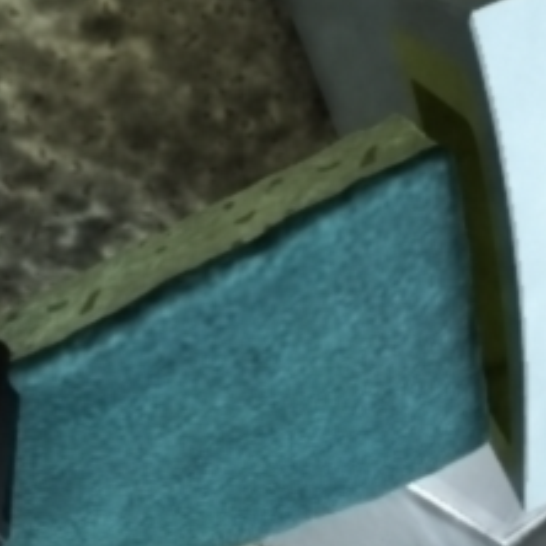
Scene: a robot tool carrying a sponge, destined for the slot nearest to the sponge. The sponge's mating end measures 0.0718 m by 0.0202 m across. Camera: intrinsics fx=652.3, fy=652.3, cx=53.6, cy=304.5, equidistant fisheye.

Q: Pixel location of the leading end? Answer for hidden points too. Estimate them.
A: [462, 291]
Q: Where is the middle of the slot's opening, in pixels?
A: [474, 281]
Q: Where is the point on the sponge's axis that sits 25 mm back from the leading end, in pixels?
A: [347, 349]
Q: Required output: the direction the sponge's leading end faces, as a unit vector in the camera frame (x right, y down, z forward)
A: [0.86, -0.43, -0.28]
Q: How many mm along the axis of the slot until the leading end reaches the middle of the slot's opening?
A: 2.0 mm
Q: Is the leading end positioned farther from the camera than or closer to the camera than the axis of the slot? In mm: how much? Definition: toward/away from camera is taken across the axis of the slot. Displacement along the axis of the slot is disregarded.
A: 3.2 mm farther
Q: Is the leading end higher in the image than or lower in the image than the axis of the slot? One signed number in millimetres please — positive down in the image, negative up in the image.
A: 0.8
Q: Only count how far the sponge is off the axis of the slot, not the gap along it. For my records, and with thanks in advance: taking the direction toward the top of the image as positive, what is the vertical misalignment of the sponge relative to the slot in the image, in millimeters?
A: -0.8 mm
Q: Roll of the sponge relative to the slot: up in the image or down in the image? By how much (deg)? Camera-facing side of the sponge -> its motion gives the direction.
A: 0 degrees
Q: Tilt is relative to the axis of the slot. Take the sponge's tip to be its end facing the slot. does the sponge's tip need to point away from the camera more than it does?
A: no
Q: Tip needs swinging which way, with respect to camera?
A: Toward the camera.
